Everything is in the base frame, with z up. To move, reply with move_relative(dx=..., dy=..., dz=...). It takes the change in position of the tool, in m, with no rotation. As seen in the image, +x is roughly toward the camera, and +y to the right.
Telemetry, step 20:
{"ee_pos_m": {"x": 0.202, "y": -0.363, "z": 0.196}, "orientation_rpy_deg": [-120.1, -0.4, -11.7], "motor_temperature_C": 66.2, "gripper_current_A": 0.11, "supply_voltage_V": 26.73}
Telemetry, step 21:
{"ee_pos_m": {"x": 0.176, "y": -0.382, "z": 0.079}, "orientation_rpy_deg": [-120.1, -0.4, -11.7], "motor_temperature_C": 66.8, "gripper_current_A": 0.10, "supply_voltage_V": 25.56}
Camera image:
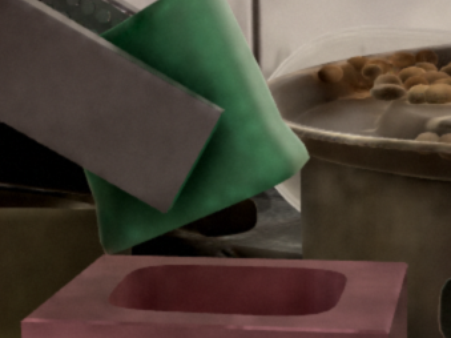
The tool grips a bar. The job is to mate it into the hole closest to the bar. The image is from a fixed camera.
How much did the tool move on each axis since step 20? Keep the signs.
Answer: {"x": -0.026, "y": -0.019, "z": -0.117}
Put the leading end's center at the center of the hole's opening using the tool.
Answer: move_relative(dx=0.000, dy=0.004, dz=-0.019)
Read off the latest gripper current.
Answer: 0.10 A
